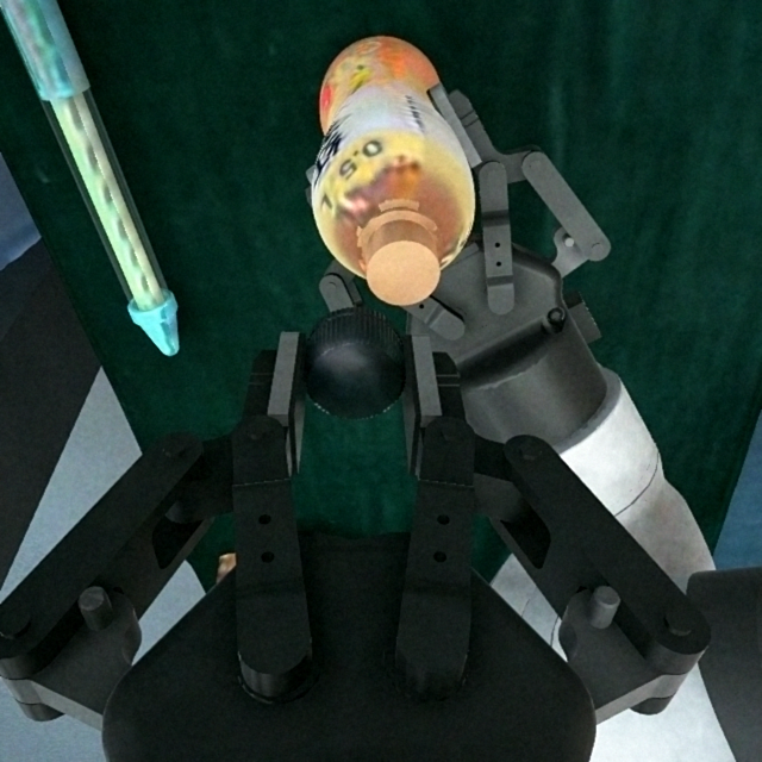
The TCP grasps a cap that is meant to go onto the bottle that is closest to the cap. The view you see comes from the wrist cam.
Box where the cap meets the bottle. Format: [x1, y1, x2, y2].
[230, 200, 480, 450]
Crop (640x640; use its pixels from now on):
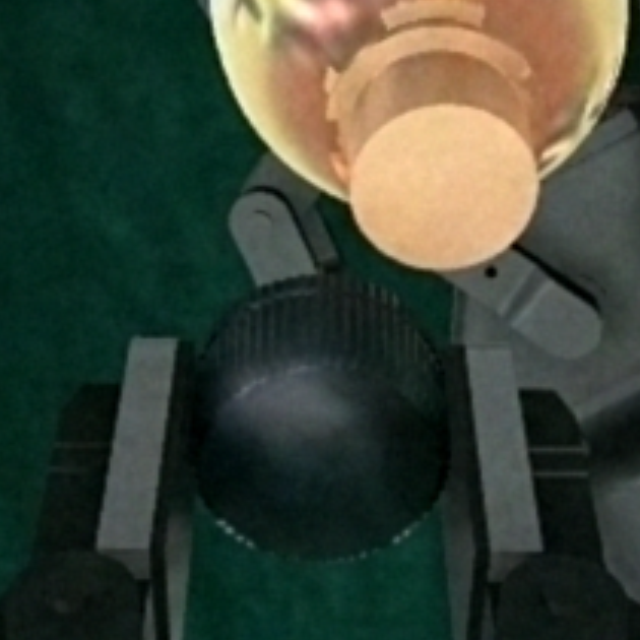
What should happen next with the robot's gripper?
Swing the cap's back end 4° to the far side, pivoting on its leading end. Shift the cap 17 mm right and 5 mm to the near side. Then guide it straight on.
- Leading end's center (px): [320, 384]
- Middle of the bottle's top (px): [444, 190]
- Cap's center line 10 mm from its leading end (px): [320, 431]
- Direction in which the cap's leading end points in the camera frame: [-0.03, -0.58, 0.82]
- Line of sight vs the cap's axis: 33°
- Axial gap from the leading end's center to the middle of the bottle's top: 33 mm
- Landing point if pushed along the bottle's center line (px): [317, 233]
